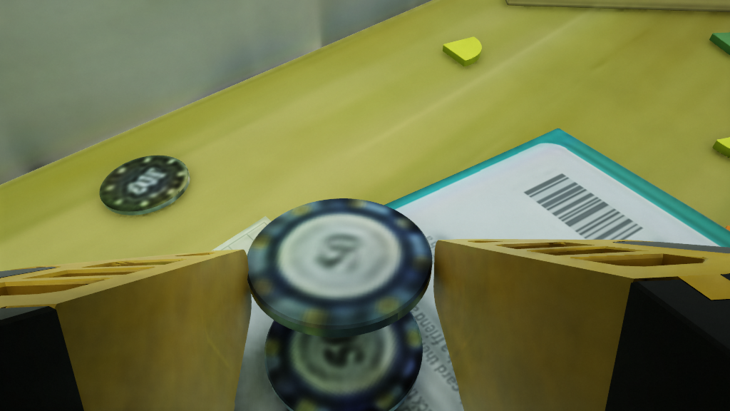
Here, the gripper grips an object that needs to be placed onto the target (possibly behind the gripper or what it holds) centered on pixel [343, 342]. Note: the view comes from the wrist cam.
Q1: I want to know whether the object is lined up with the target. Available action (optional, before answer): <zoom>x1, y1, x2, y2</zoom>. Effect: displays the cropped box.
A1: <zoom>170, 111, 470, 411</zoom>
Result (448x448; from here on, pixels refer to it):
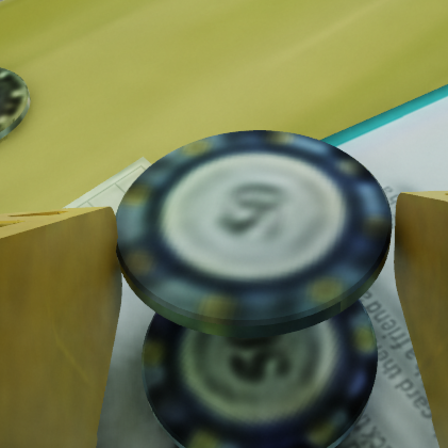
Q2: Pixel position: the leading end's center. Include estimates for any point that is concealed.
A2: (254, 227)
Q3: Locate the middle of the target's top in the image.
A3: (259, 345)
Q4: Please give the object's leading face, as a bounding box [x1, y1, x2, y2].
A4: [116, 144, 390, 340]
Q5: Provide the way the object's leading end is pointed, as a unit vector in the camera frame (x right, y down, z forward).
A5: [0.01, 0.79, 0.61]
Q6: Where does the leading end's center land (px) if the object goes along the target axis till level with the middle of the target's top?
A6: (261, 324)
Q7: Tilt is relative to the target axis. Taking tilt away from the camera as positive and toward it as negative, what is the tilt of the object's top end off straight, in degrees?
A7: +7°
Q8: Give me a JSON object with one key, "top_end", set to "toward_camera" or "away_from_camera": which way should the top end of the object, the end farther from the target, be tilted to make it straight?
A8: {"top_end": "toward_camera"}
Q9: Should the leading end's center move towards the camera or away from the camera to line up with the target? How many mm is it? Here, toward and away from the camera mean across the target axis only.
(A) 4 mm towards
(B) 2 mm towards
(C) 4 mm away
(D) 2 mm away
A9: A
